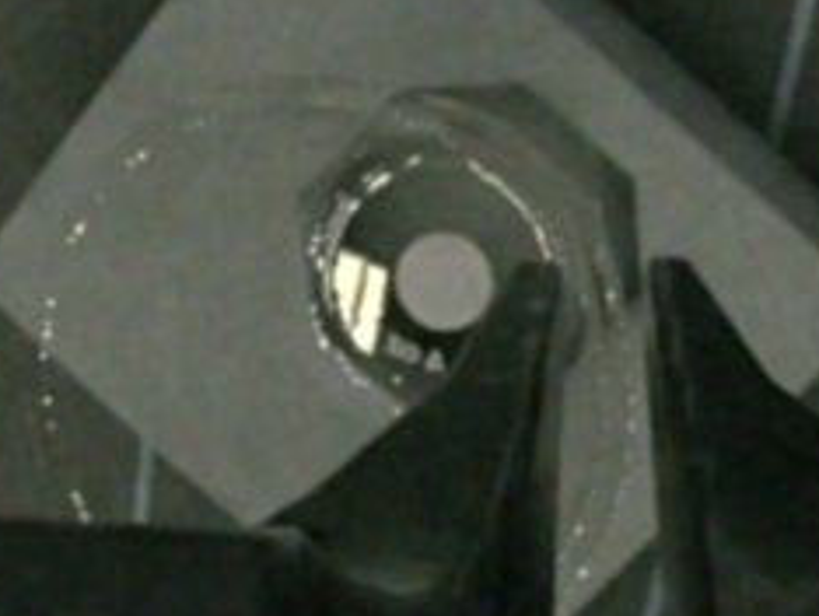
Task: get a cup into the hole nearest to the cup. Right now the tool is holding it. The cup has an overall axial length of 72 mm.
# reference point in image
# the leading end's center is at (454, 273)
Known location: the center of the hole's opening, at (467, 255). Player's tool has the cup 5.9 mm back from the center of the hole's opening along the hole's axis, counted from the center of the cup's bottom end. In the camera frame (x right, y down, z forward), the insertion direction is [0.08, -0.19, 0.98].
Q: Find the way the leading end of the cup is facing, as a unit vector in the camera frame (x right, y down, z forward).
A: [0.07, -0.07, 0.99]

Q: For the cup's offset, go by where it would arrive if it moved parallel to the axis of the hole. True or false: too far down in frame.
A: True

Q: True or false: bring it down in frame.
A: False

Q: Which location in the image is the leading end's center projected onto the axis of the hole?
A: (459, 267)

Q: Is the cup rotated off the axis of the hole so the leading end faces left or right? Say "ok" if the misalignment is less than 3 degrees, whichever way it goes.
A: ok

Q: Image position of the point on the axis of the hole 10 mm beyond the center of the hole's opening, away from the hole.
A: (453, 275)

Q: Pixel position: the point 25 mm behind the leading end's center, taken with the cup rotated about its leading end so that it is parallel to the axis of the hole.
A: (413, 329)

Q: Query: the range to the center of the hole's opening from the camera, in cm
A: 21.9 cm

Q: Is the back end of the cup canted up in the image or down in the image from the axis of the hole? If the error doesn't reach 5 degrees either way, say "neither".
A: up

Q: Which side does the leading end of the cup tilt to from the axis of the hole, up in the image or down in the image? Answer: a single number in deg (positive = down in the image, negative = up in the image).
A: +7

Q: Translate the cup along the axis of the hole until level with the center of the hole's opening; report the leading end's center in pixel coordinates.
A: (462, 262)

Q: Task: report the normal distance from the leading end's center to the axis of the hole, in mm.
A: 1
